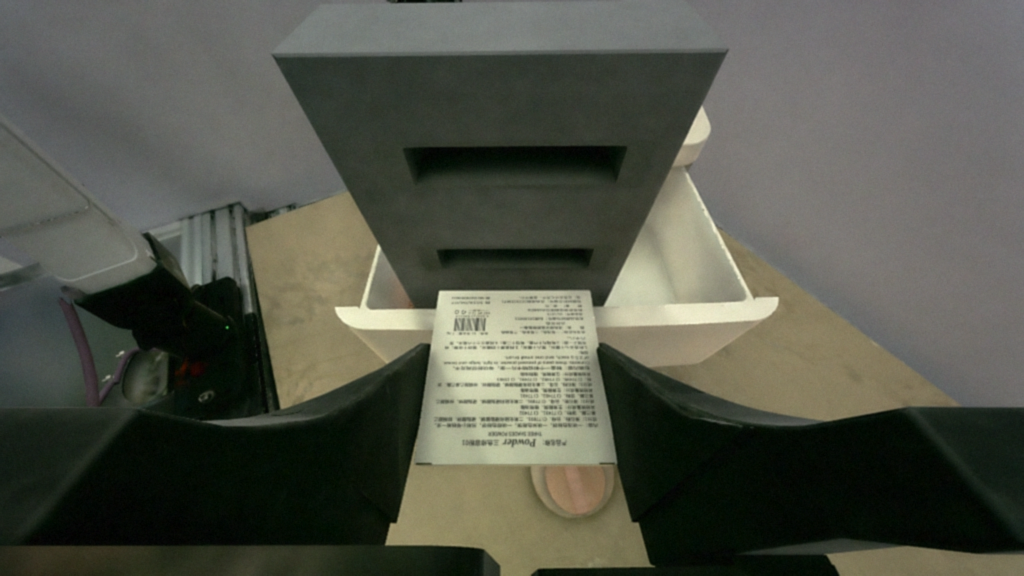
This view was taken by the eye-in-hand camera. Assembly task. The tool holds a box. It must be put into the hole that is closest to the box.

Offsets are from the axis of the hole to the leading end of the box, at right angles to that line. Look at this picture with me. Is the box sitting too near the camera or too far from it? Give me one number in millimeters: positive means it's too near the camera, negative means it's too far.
-14.7 mm
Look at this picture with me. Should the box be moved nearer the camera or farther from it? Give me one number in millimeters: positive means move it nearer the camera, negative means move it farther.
+14.7 mm
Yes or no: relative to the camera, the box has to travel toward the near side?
Yes
